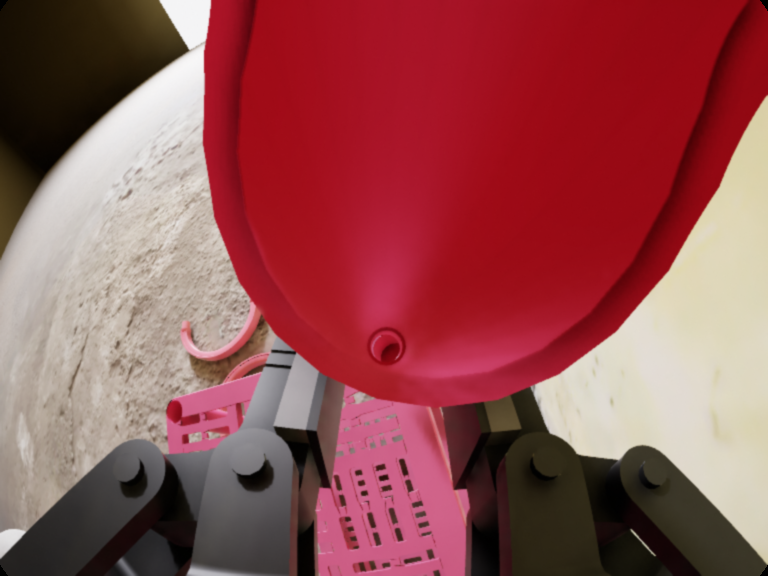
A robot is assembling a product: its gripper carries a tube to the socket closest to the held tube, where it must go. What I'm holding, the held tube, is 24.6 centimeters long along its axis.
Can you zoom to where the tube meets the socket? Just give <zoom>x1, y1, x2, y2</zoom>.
<zoom>320, 270, 450, 400</zoom>
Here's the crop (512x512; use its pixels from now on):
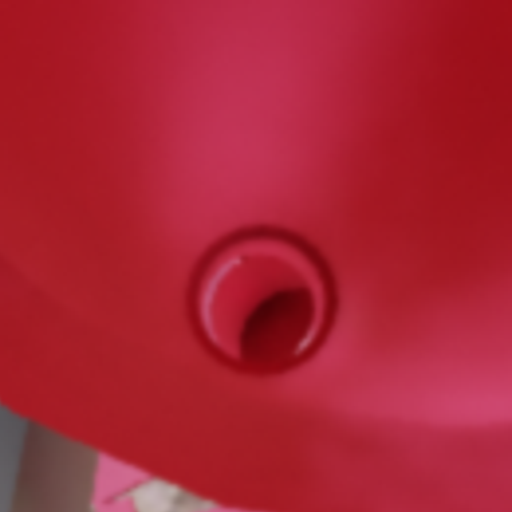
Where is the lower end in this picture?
(258, 309)
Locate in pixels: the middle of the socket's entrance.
(270, 309)
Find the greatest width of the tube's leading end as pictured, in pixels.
112 px
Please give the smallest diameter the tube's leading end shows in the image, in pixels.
110 px
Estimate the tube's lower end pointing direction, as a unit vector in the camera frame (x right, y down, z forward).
[-0.01, 0.23, 0.97]
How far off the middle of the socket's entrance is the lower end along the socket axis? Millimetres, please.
13.2 mm
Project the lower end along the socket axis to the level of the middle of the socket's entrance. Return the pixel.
(276, 331)
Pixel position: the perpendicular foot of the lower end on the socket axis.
(252, 286)
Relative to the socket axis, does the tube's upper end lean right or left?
Right
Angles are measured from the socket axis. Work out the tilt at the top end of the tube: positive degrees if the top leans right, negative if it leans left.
+13°
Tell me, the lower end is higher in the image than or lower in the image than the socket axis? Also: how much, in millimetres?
Lower, 4.0 mm
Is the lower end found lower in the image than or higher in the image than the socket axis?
Lower
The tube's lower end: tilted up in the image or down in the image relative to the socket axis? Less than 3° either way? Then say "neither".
Up
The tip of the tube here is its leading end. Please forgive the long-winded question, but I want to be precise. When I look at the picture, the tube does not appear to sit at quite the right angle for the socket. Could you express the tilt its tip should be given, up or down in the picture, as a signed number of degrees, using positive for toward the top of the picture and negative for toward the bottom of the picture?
-14°
